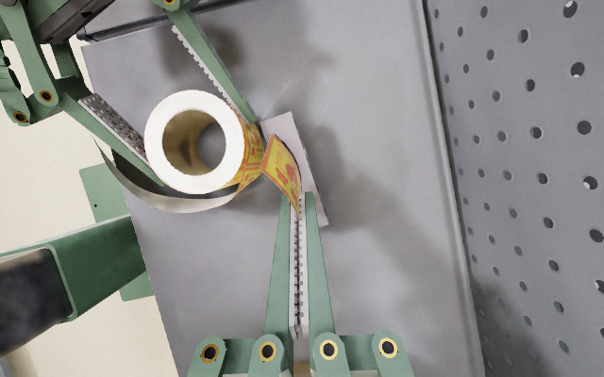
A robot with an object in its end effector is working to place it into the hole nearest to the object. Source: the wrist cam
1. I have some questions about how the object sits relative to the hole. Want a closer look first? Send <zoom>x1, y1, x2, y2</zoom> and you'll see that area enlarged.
<zoom>230, 80, 370, 220</zoom>
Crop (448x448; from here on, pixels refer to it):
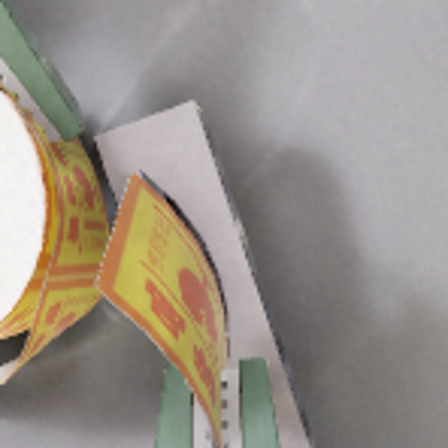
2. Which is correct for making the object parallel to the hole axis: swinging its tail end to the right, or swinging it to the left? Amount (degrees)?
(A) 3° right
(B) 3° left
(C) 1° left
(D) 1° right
B
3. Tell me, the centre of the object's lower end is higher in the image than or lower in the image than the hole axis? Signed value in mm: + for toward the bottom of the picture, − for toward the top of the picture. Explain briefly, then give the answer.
Leading end at (196, 280), hole at (199, 280)
Gap along the axis ≈ 12.0 mm
Pushed straight in, it lands at (201, 278)
Its miss has a component of 2.4 px toward the top of the picture
Scale that way ≈ 4.58 px/mm
Offset = 2.4 / 4.58 = 0.5 mm
=> -0.5
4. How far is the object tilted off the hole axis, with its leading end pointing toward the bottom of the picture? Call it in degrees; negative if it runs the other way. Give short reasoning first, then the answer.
Leading end at (196, 280)
50 mm back along its center line: (186, 418)
If it were straight, that would be at (164, 295)
The difference has a component of 126.4 px toward the bottom of the picture
At about 6.55 px/mm, that's 126.4 / 6.55 = 19.3 mm
Its tail end leans asin(19.3 / 50) = 23° that way, so its leading end points toward the top of the picture
=> -23
